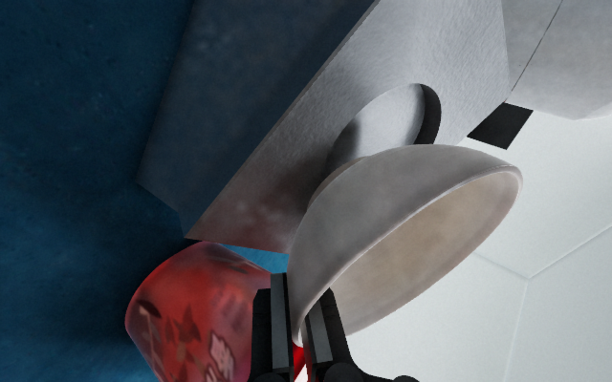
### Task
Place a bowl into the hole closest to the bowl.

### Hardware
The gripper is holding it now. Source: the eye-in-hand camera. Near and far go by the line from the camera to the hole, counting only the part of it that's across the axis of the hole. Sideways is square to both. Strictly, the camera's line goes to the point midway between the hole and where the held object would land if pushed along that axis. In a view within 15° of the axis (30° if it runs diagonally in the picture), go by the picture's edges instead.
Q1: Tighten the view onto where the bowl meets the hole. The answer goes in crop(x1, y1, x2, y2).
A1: crop(170, 0, 530, 360)
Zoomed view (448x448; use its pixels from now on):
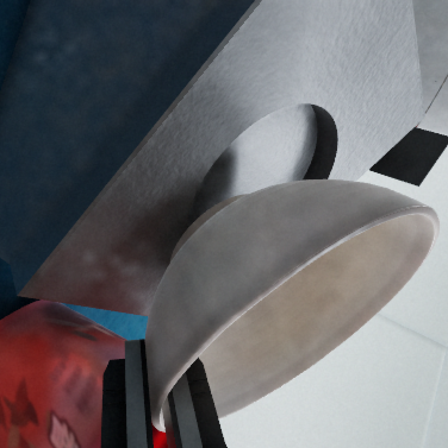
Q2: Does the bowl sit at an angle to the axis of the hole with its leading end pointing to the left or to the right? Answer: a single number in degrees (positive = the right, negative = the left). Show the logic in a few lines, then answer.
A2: Leading end at [222, 244]
50 mm back along its center line: [296, 334]
If it were straight, that would be at [295, 334]
The difference has a component of 0.5 px to the right
At about 2.71 px/mm, that's 0.5 / 2.71 = 0.2 mm
Its rear end leans asin(0.2 / 50) = 0° that way
So: 0
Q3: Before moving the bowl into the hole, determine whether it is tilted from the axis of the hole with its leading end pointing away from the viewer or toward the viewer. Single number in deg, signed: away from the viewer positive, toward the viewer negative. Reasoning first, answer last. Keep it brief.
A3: If it were straight, the bowl would be seen about 58° from end-on
It's seen about 59° from end-on
Its rear end leans 59 - 58 = 1° away from the viewer, so its leading end points toward the viewer
So: -1
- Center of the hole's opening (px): [265, 194]
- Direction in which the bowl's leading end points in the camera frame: [-0.45, -0.66, 0.61]
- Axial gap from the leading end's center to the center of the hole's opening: 3.5 mm
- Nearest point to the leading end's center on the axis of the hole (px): [270, 198]
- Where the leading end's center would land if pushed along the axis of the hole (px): [218, 239]
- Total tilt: 1°
